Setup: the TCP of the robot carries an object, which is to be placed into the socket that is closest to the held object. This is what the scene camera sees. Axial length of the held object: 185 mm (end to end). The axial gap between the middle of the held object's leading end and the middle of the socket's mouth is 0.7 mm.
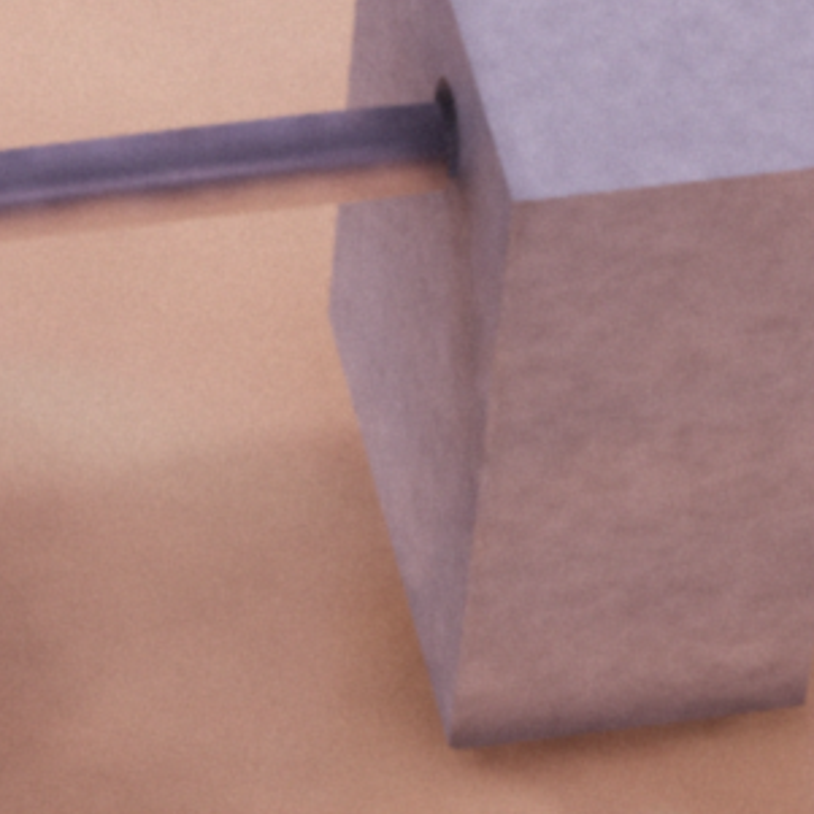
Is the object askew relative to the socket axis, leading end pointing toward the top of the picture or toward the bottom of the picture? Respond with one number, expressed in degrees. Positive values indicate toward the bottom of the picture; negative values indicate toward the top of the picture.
0
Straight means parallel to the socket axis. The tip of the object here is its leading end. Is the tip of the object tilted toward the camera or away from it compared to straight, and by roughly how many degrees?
Toward the camera, 5°
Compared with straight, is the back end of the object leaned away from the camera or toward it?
Away from the camera
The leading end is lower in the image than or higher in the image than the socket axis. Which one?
Lower
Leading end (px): (442, 145)
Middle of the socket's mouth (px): (447, 127)
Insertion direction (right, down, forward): [0.98, -0.11, 0.16]
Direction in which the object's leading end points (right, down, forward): [0.99, -0.11, 0.07]
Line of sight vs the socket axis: 78°
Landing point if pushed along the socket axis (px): (450, 145)
